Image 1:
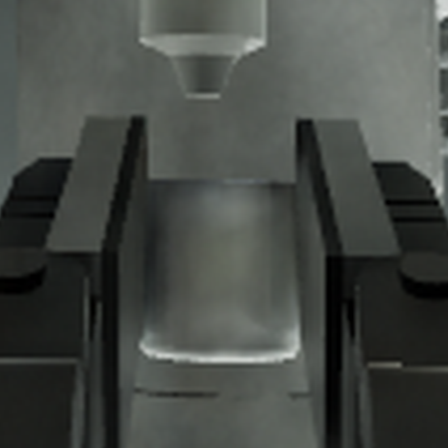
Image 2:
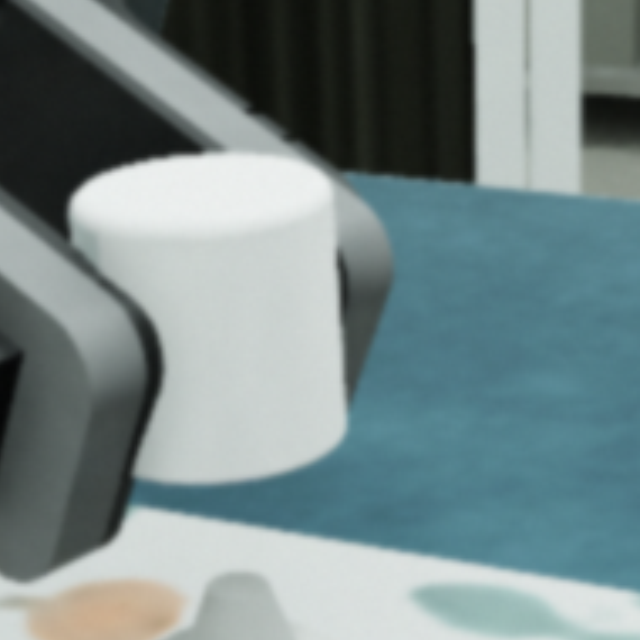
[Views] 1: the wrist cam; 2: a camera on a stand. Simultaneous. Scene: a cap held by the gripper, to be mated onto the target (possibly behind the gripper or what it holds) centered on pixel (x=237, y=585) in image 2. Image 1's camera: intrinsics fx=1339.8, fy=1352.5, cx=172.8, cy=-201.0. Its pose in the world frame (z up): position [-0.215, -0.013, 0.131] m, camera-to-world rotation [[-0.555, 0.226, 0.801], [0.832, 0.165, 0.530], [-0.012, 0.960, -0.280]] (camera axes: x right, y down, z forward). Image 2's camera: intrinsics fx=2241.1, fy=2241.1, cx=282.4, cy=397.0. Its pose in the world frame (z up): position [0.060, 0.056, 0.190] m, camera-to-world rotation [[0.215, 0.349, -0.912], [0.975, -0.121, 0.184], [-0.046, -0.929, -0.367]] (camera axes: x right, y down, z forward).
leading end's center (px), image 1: (220, 182)
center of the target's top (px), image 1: (203, 96)
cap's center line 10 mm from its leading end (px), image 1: (220, 274)
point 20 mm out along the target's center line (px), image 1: (202, 273)
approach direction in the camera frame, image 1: [0.01, -0.96, 0.28]
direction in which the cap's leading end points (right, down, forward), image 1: [0.01, -0.95, 0.30]
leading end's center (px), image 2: (219, 436)
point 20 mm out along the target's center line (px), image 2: (221, 317)
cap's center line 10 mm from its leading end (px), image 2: (208, 301)
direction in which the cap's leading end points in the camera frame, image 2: [0.06, 0.93, 0.35]
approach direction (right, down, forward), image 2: [0.05, 0.93, 0.37]
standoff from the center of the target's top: 10 mm
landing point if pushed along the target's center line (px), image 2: (227, 564)
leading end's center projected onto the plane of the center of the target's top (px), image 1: (220, 94)
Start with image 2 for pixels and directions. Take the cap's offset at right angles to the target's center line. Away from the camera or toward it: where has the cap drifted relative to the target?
Away from it
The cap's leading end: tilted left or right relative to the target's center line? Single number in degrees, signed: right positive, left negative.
+1
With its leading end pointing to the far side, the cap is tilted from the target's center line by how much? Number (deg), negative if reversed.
-1
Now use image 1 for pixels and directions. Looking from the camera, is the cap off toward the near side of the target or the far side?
Near side
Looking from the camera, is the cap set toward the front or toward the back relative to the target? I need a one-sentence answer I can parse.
It is set toward the front.
